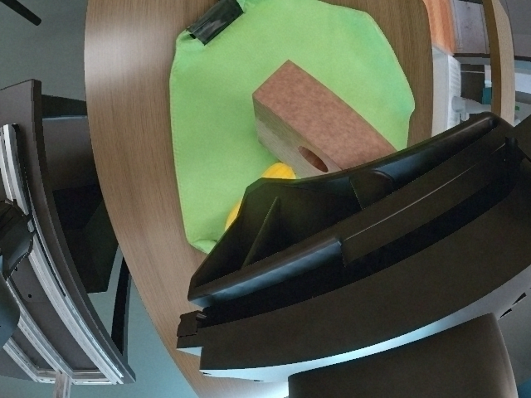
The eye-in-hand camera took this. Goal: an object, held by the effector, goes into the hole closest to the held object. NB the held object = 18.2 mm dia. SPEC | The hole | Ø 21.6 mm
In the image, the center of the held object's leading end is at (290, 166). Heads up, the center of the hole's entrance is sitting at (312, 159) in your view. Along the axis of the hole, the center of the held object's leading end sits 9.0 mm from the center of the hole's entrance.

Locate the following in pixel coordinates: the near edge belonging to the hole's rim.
(316, 155)
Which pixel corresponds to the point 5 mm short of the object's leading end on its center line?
(285, 172)
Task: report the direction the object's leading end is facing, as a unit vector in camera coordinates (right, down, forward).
[0.69, -0.72, -0.06]
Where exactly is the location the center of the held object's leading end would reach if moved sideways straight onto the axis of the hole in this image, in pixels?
(302, 171)
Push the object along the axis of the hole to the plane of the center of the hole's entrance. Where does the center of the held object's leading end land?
(300, 155)
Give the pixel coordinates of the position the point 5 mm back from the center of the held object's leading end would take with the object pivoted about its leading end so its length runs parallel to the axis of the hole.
(285, 173)
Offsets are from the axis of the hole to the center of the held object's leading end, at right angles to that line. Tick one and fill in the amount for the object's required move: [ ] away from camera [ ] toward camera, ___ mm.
Toward camera, 11.6 mm
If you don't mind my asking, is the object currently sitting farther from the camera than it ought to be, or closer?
farther
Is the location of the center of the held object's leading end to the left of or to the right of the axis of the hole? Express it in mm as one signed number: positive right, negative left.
-6.7
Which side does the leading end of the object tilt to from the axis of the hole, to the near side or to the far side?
near side
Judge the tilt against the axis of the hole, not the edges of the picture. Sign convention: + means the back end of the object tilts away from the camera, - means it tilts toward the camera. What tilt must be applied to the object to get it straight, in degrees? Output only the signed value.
-4
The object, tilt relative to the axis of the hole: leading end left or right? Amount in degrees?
3° right
